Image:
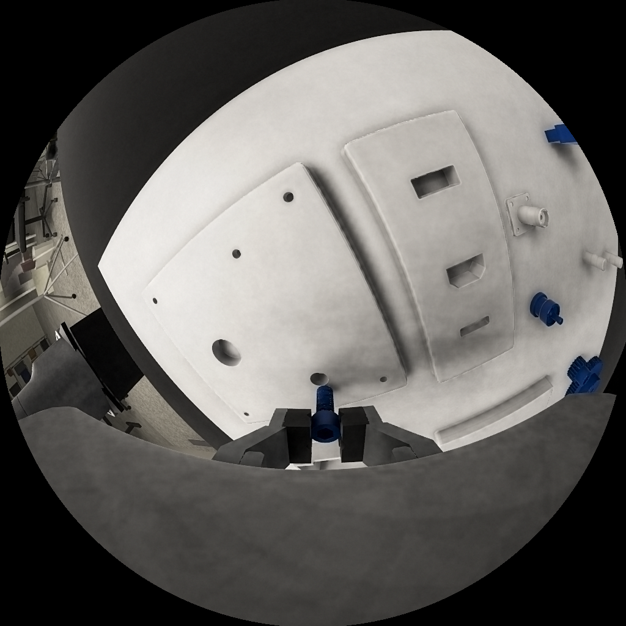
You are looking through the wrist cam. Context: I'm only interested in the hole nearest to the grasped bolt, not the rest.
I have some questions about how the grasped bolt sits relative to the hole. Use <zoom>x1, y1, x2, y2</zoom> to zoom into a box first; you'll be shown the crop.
<zoom>280, 340, 390, 450</zoom>
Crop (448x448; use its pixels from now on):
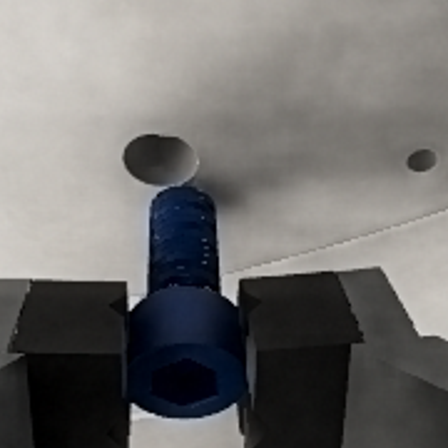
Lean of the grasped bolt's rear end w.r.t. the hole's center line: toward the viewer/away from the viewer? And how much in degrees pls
8.6° toward
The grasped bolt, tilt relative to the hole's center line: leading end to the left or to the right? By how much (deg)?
5.0° left
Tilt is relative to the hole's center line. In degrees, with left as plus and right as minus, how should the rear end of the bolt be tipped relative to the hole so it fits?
+5.0°
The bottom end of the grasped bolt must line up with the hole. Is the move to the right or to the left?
Left
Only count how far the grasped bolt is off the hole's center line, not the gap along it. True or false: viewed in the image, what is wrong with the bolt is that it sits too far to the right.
True
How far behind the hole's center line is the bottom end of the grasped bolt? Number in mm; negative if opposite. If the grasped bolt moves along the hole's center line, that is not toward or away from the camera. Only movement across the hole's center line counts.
5.1
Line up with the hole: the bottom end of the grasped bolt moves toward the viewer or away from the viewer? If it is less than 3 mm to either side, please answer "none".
Toward
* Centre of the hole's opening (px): (160, 161)
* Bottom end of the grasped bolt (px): (182, 208)
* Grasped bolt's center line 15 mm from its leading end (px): (184, 292)
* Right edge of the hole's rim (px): (196, 166)
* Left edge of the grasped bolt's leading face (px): (149, 205)
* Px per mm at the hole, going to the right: 8.2
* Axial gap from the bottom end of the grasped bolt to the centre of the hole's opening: 2.6 mm
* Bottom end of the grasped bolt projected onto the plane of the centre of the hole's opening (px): (184, 193)
